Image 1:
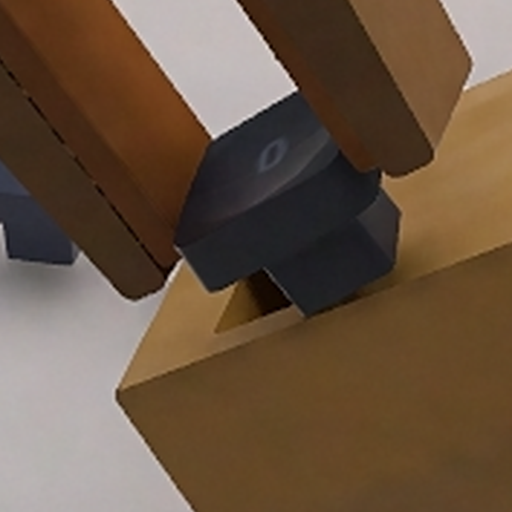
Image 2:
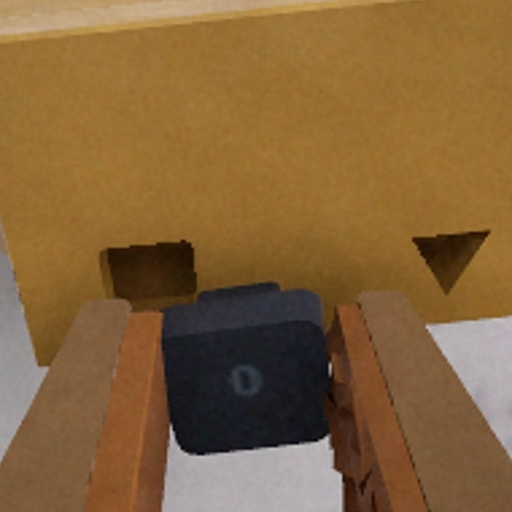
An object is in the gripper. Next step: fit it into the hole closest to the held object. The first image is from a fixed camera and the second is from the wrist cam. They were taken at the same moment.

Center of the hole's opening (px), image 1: (274, 286)
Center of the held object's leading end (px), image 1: (352, 262)
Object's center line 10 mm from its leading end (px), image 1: (276, 169)
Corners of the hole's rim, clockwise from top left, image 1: (241, 274), (337, 236), (311, 298), (211, 336)
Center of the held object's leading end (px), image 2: (243, 320)
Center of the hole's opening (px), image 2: (150, 287)
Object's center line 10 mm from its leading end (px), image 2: (245, 382)
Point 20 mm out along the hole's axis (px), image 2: (147, 397)
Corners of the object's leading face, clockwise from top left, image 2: (195, 291), (279, 280), (288, 346), (209, 356)
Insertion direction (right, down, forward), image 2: [-0.06, -0.51, 0.86]
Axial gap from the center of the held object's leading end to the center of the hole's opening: 1.3 mm
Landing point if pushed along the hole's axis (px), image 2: (241, 314)
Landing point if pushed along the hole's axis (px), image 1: (360, 276)

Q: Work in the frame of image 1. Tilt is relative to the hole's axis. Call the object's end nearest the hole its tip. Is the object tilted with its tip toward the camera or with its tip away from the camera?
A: It's tilted 4° with its tip away from the camera.

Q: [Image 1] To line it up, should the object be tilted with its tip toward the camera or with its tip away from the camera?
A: Tilt it 4° with its tip toward the camera.

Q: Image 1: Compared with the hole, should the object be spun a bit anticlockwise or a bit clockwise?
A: clockwise

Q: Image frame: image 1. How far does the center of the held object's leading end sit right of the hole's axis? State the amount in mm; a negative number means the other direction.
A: 6.2

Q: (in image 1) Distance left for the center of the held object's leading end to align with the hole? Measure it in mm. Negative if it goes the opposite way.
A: 6.2

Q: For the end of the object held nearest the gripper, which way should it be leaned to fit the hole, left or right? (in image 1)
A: right

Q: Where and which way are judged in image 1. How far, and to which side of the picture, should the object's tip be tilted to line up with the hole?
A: 7° to the left

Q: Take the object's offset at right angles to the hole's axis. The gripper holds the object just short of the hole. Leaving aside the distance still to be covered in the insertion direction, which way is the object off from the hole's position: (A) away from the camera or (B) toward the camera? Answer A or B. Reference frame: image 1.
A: B

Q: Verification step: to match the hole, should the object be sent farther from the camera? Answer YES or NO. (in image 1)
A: YES

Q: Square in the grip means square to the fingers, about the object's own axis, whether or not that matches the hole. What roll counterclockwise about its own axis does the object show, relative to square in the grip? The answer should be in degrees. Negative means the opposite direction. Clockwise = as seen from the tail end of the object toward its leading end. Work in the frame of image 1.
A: 7
